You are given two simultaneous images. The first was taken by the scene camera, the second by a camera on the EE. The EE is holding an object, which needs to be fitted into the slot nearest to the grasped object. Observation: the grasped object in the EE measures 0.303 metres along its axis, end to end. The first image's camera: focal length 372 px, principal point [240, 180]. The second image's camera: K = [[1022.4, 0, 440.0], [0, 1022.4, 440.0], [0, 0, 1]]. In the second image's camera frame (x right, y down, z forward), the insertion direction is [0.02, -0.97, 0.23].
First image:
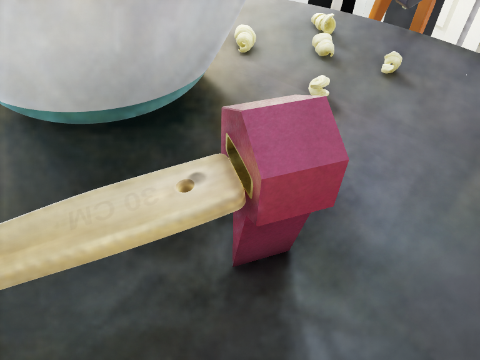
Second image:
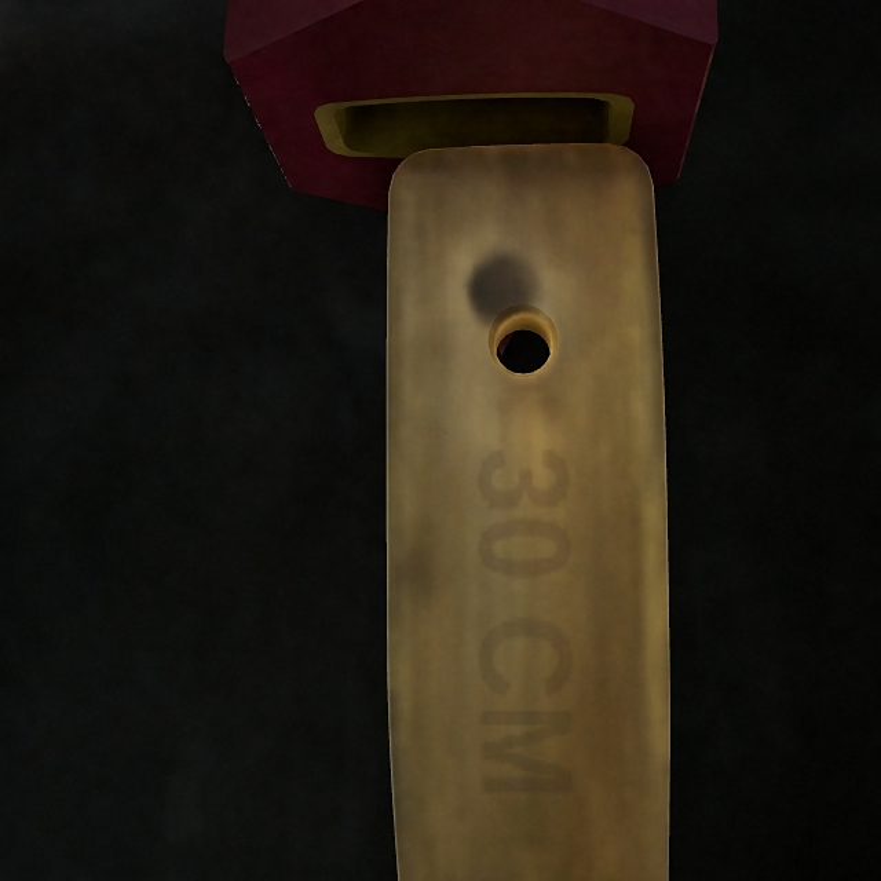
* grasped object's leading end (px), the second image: [517, 156]
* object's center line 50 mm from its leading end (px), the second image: [523, 676]
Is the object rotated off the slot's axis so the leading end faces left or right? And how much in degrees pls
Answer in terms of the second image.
left, 1°
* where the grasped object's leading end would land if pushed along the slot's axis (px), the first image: [241, 176]
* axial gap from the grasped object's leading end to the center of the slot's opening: 2 mm
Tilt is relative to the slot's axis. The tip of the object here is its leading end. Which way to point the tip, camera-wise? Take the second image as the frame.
Away from the camera.
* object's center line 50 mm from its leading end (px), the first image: [102, 220]
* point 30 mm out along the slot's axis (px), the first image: [159, 181]
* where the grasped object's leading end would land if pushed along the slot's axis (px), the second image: [517, 138]
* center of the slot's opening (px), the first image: [238, 164]
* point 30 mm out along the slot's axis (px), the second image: [468, 429]
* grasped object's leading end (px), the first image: [237, 177]
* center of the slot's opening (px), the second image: [473, 127]
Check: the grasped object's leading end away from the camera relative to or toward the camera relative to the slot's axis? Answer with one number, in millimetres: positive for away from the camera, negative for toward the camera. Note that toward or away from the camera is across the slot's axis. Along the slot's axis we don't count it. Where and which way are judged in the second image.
2
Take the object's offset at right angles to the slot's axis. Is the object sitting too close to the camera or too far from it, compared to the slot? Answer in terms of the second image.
Too far
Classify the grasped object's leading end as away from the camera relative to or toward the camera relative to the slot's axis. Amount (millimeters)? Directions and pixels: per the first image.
toward, 1 mm
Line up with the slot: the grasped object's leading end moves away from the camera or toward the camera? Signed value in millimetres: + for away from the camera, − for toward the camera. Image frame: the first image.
1
